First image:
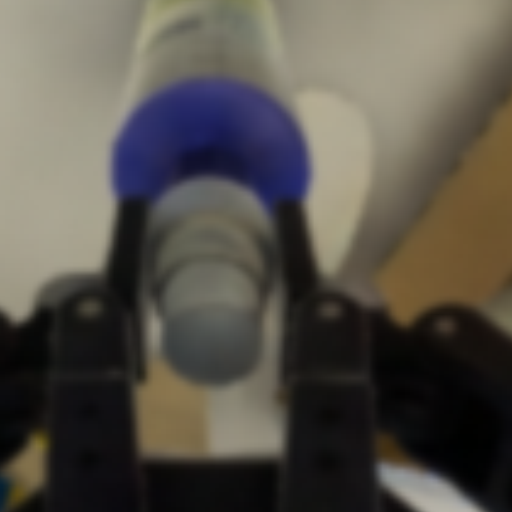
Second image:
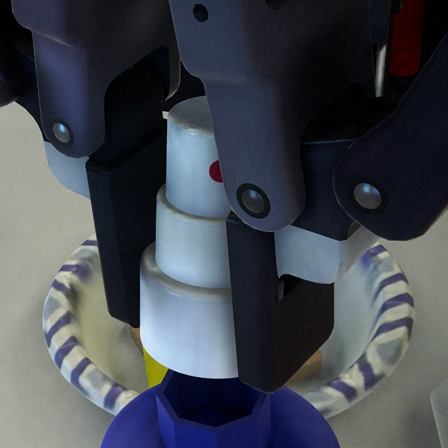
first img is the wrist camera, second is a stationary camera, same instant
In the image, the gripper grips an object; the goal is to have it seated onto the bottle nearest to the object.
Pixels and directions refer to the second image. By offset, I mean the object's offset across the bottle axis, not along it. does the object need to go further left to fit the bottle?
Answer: yes
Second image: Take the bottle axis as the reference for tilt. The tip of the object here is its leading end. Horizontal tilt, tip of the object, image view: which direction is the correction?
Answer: Right
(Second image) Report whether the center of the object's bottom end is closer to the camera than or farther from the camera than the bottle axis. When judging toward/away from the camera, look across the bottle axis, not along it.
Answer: farther
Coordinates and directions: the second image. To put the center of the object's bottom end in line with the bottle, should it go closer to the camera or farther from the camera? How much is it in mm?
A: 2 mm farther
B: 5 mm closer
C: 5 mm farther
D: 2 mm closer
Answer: D
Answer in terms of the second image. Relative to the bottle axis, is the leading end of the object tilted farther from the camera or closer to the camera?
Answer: closer
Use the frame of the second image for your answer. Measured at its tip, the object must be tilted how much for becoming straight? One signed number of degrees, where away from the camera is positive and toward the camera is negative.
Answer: +8°
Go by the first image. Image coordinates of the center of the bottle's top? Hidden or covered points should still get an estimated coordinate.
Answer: [210, 213]
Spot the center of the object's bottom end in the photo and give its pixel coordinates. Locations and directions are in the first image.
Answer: [209, 236]
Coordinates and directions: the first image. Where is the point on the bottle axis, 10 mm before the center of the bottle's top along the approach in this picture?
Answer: [210, 236]
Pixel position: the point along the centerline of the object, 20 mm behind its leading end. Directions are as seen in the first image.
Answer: [208, 275]
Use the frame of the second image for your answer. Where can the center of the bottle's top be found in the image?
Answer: [211, 389]
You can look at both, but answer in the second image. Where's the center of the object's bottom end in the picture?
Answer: [211, 336]
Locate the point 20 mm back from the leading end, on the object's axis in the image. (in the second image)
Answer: [214, 246]
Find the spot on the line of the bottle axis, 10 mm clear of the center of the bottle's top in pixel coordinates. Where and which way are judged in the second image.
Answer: [208, 353]
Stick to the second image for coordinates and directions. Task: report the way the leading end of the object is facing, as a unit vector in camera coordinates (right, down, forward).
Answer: [0.07, 0.89, 0.46]
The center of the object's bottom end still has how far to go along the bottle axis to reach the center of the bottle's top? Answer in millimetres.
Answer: 13 mm
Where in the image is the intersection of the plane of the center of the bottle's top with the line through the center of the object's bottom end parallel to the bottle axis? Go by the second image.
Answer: [215, 383]
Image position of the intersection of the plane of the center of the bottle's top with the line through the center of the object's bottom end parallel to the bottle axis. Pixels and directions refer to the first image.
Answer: [208, 206]
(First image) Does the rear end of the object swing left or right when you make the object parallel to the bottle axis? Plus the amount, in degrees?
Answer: 0°
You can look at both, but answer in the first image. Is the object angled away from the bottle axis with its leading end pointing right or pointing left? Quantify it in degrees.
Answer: 0°
